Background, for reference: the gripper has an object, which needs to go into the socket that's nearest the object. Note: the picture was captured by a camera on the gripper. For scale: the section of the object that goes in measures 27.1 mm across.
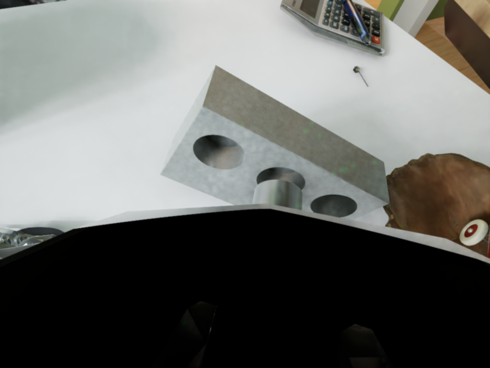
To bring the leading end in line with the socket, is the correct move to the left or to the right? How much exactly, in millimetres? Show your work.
Leading end at [278, 192], socket at [280, 182]
Gap along the axis ≈ 12.3 mm
Pushed straight in, it lands at [280, 174]
Its miss has a component of 1.1 px to the left
Scale that way ≈ 1.7 px/mm
Offset = 1.1 / 1.7 = 0.6 mm
Answer: Right, 0.6 mm

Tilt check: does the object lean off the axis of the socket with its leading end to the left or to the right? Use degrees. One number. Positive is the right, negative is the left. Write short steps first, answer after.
Leading end at [278, 192]
10 mm back along its center line: [276, 208]
If it were straight, that would be at [277, 207]
The difference has a component of 0.2 px to the left
At about 1.86 px/mm, that's 0.2 / 1.86 = 0.1 mm
Its tail end leans asin(0.1 / 10) = 1° that way, so its leading end points to the right
Answer: 1

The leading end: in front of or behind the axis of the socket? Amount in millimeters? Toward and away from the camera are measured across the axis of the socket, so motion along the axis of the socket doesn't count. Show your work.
Leading end at [278, 192], socket at [280, 182]
Gap along the axis ≈ 12.3 mm
Pushed straight in, it lands at [280, 174]
Its miss has a component of 7.4 px toward the viewer
Scale that way ≈ 0.99 px/mm
Offset = 7.4 / 0.99 = 7.5 mm
Answer: In front, 7.5 mm

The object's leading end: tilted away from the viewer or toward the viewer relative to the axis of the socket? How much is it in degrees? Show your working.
Leading end at [278, 192]
10 mm back along its center line: [276, 208]
If it were straight, that would be at [277, 207]
The difference has a component of 0.3 px away from the viewer
At about 0.93 px/mm, that's 0.3 / 0.93 = 0.3 mm
Its tail end leans asin(0.3 / 10) = 2° that way, so its leading end points toward the viewer
Answer: Toward, 2°

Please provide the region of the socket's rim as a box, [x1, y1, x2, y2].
[256, 167, 305, 195]

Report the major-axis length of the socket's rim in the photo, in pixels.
49 px

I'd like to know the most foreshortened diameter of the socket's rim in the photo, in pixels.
28 px

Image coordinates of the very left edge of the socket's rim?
[256, 179]

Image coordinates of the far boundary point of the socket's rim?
[279, 195]

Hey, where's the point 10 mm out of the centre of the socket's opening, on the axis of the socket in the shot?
[279, 196]

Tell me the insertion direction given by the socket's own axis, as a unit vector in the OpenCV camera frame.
[0.14, -0.82, 0.56]
